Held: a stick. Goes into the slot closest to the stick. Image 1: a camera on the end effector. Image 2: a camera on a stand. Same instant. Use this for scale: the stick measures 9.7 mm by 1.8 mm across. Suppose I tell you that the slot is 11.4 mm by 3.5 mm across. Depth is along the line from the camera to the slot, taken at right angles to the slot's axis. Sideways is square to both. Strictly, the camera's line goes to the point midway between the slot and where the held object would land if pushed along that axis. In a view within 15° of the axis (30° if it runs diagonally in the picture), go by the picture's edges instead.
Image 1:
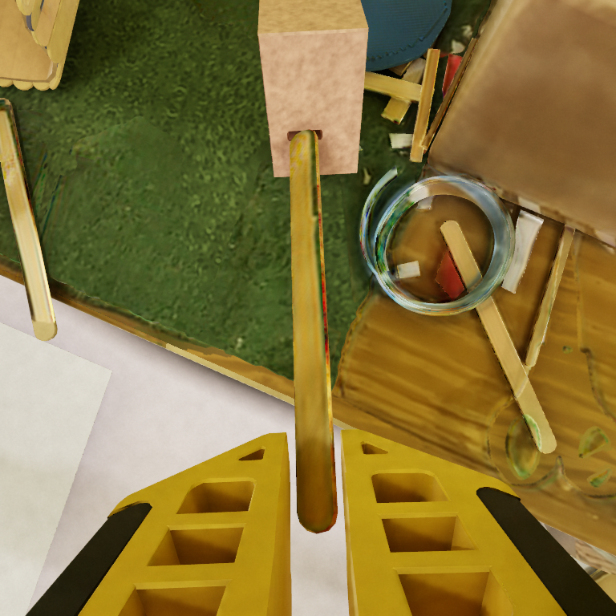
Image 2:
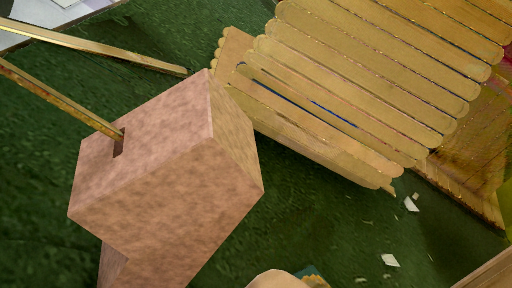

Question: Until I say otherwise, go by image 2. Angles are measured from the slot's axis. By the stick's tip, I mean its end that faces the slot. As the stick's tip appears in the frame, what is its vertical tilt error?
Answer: Tip tilted up

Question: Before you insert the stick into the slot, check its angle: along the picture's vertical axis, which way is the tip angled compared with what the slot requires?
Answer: Up

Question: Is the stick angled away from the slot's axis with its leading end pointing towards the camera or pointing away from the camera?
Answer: Towards

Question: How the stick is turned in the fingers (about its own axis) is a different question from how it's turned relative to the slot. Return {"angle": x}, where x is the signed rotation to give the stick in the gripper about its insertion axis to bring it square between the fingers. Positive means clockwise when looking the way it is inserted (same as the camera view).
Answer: {"angle": 26}

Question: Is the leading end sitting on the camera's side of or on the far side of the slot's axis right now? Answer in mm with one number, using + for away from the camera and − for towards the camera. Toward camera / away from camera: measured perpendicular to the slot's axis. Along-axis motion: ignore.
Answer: -0.4

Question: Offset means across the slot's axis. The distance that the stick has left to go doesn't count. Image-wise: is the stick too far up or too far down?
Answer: Too far up

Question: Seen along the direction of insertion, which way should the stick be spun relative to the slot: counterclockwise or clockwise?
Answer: It should be spun clockwise.

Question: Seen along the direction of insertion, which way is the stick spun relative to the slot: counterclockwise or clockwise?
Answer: It's spun counterclockwise.
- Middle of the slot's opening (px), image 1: [304, 135]
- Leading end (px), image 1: [303, 131]
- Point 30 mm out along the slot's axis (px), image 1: [309, 196]
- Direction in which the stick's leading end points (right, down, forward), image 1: [-0.03, -0.93, 0.38]
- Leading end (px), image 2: [122, 137]
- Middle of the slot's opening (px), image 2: [118, 142]
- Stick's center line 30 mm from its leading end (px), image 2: [21, 77]
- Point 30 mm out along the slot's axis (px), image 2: [34, 68]
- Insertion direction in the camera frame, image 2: [0.51, 0.59, 0.63]
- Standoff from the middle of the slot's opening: 0.3 mm
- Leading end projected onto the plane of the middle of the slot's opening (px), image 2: [123, 138]
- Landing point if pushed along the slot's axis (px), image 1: [303, 131]

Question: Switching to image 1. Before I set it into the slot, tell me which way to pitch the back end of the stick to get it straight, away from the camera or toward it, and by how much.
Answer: Toward the camera by 13°
